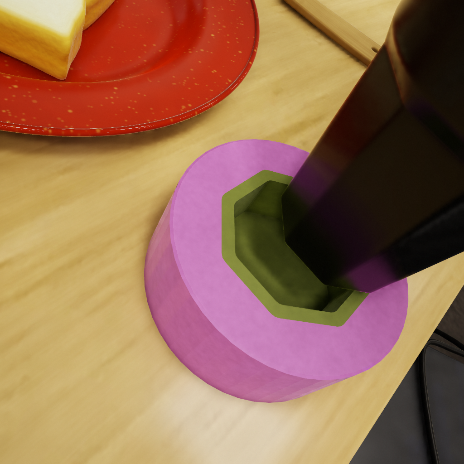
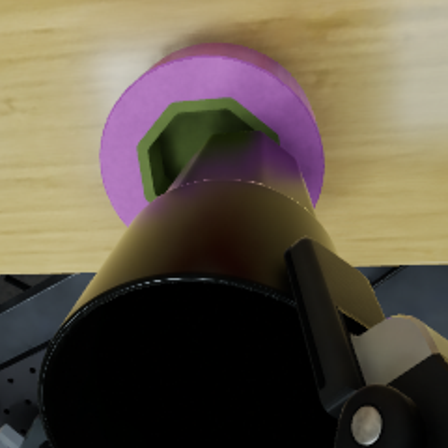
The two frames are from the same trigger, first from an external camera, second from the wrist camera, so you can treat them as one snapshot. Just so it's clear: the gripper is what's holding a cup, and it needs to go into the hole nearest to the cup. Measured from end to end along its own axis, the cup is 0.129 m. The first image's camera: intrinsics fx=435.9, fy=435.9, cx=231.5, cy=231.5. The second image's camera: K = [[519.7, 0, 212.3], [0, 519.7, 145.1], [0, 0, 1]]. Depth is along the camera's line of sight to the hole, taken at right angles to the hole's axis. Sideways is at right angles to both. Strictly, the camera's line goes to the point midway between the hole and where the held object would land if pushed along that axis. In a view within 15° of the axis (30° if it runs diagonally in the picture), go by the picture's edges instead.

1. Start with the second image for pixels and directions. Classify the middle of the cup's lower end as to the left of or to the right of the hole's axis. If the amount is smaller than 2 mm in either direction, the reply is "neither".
Right

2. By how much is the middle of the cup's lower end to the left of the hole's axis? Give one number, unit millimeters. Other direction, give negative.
-15.8

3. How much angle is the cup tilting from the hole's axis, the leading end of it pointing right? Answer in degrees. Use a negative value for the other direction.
1

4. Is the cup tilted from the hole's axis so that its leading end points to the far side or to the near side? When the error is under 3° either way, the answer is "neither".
neither

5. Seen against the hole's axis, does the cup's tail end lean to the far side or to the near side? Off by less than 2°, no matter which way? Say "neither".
neither

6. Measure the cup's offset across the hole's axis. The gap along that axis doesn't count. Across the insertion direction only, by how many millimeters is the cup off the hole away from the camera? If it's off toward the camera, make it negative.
+2.4 mm

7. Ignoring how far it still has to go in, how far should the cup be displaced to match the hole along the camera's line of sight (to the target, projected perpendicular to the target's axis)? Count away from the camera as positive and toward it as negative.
-2.4 mm
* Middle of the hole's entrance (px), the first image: (299, 242)
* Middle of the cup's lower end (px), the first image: (337, 231)
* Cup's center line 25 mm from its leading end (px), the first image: (378, 197)
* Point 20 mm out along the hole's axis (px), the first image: (328, 214)
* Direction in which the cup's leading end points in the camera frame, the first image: [-0.38, 0.49, 0.79]
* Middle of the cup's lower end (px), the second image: (242, 184)
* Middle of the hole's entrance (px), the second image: (209, 168)
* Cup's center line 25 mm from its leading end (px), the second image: (238, 209)
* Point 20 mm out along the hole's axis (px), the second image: (204, 186)
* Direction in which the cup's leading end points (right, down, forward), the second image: [0.11, -0.33, 0.94]
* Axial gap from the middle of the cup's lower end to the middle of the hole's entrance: 4.6 mm
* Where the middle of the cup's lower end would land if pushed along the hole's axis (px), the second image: (242, 180)
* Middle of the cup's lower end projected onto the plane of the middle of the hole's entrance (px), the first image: (331, 237)
